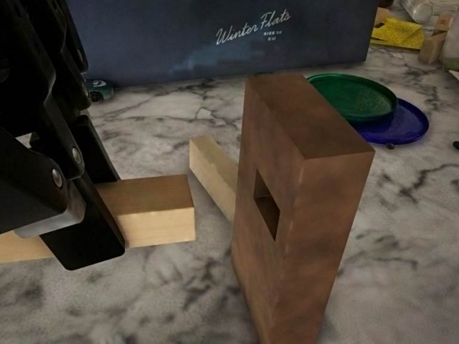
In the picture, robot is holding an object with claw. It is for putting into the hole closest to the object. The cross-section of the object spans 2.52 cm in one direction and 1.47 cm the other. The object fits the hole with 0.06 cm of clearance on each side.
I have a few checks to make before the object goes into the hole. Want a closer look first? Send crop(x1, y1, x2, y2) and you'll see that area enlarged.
crop(60, 90, 290, 320)
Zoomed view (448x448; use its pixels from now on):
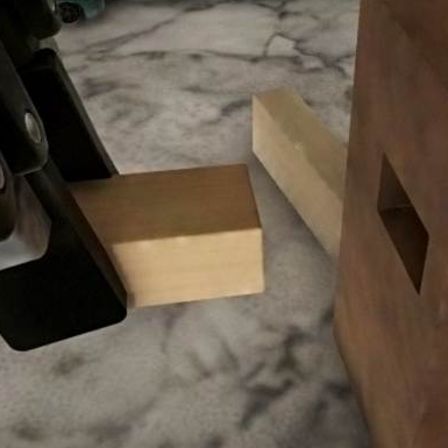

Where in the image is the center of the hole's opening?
(400, 221)

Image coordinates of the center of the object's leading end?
(255, 224)

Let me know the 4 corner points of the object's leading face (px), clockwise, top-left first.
(246, 161), (262, 228), (265, 293), (249, 221)

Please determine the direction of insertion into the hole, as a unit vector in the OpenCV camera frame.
[0.96, -0.12, 0.25]

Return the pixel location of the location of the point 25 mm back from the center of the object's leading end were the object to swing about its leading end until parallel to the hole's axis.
(126, 243)

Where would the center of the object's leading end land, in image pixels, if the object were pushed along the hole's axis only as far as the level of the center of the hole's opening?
(389, 205)

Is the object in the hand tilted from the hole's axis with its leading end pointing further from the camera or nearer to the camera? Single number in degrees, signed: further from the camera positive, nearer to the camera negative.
-4

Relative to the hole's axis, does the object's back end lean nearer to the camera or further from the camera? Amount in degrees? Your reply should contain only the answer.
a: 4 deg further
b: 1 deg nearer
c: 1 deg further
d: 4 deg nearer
a

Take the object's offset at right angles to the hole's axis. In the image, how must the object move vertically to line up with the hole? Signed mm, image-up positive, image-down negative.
-3.5 mm

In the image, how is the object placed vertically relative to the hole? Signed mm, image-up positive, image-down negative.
+3.5 mm

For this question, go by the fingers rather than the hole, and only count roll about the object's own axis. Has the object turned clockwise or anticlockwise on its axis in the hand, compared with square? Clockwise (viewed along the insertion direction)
Anticlockwise

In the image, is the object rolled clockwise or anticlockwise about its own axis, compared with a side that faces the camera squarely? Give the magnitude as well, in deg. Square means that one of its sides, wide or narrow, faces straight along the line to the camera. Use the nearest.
Clockwise, 33 deg

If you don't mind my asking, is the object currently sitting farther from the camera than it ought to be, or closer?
farther

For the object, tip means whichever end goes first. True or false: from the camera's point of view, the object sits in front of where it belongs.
False

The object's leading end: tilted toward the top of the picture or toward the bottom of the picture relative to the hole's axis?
Down

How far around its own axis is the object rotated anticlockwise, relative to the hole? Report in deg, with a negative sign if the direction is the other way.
9

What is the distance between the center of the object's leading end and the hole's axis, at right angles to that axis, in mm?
6.7 mm
